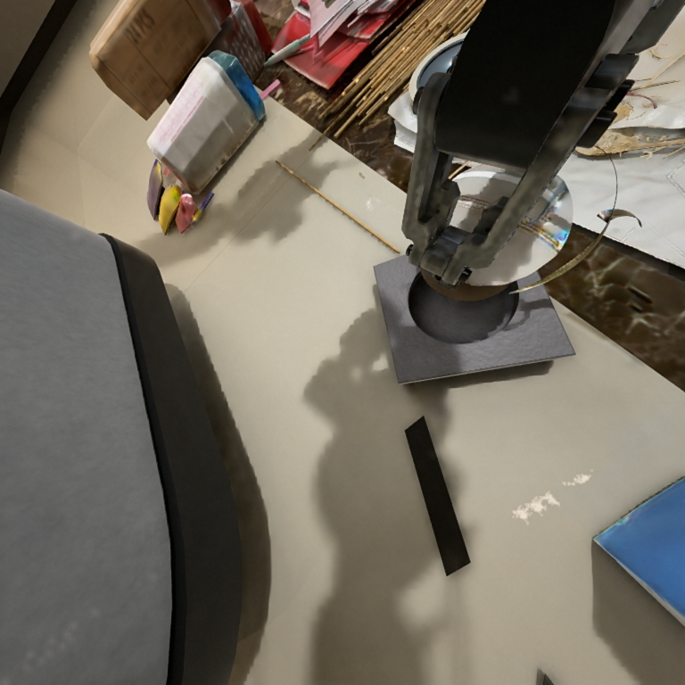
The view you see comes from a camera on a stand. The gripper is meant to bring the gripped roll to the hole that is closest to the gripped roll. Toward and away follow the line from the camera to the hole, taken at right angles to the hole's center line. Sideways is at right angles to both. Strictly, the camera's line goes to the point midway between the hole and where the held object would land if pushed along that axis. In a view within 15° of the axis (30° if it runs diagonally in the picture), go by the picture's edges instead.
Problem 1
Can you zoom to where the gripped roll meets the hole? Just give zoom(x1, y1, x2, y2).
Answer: zoom(340, 110, 640, 410)
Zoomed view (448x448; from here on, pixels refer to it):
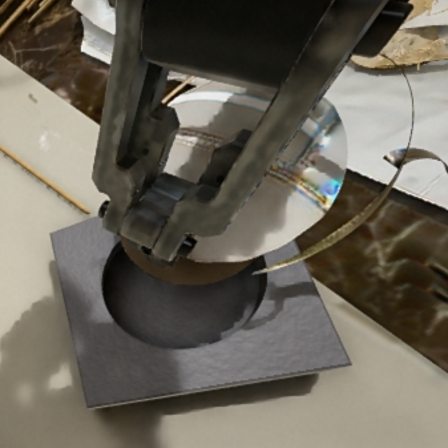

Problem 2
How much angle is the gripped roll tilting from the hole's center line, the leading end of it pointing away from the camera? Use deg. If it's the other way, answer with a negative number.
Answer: +5.9

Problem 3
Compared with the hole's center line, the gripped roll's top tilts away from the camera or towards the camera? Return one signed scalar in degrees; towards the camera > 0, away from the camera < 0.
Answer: +5.9

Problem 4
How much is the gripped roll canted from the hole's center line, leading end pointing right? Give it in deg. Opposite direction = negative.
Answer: -8.8

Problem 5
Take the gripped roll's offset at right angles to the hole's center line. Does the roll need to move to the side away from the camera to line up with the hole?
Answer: No

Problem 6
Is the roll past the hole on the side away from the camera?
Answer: Yes
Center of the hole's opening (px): (177, 277)
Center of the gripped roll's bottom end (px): (193, 214)
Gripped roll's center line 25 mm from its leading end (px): (211, 189)
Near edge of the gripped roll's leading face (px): (168, 283)
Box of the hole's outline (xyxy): [101, 212, 266, 349]
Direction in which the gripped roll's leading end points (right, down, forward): [0.27, 0.06, 0.96]
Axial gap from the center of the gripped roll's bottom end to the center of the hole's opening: 8 mm
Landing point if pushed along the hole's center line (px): (190, 223)
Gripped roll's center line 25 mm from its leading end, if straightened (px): (203, 182)
